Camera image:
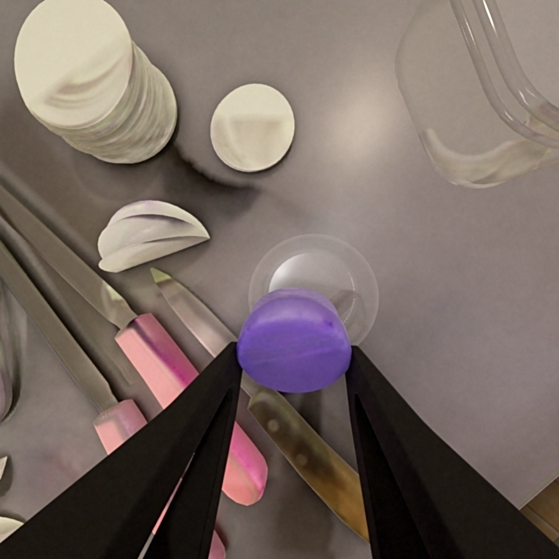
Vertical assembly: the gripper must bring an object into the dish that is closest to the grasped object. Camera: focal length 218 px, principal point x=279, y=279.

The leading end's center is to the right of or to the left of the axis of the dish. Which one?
left

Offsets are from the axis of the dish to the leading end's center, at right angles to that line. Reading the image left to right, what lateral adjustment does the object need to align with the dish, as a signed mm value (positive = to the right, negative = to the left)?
+8 mm

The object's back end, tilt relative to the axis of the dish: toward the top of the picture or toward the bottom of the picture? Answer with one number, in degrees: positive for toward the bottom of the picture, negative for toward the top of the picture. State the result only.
27

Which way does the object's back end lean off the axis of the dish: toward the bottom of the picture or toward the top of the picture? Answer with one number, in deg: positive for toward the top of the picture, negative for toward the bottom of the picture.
-27

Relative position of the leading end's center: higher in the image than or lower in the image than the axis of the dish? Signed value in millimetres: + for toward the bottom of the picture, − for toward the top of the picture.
9

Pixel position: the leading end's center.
x=293, y=324

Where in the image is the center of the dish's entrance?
x=311, y=299

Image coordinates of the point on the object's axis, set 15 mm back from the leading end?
x=292, y=352

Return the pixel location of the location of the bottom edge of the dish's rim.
x=311, y=358

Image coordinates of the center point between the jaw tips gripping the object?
x=292, y=353

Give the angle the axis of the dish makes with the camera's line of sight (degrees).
9°

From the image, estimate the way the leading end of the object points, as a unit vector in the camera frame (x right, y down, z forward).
[0.08, -0.51, 0.86]

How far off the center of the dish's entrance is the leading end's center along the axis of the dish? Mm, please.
Unclear when looking along the axis: roughly 5 to 16 mm. A side view would settle it.

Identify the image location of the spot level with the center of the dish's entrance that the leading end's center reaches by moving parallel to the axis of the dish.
x=294, y=318

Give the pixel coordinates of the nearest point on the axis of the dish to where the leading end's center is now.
x=313, y=303
